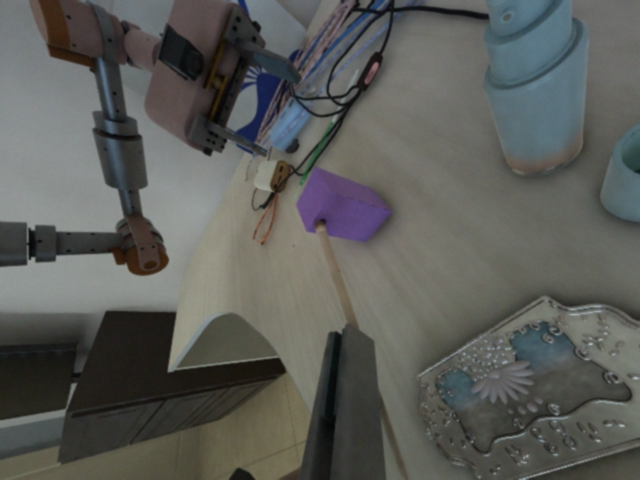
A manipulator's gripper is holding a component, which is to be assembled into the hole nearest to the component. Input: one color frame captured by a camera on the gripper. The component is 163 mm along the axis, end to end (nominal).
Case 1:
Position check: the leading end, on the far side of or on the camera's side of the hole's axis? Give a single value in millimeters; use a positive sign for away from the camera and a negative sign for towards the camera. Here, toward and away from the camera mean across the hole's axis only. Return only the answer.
-4

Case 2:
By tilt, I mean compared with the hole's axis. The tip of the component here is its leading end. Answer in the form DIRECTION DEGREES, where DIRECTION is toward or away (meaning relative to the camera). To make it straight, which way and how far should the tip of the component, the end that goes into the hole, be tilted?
away 8

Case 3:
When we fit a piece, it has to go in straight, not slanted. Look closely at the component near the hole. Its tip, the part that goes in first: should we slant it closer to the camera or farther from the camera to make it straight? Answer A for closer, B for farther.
B

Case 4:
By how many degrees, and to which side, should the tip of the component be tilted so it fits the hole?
5° to the left
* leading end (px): (318, 222)
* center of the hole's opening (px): (321, 223)
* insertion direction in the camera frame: [-0.31, -0.70, 0.64]
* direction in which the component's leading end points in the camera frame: [-0.26, -0.81, 0.53]
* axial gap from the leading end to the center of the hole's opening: 1 mm
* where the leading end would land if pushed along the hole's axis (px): (317, 221)
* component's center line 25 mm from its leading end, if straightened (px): (327, 241)
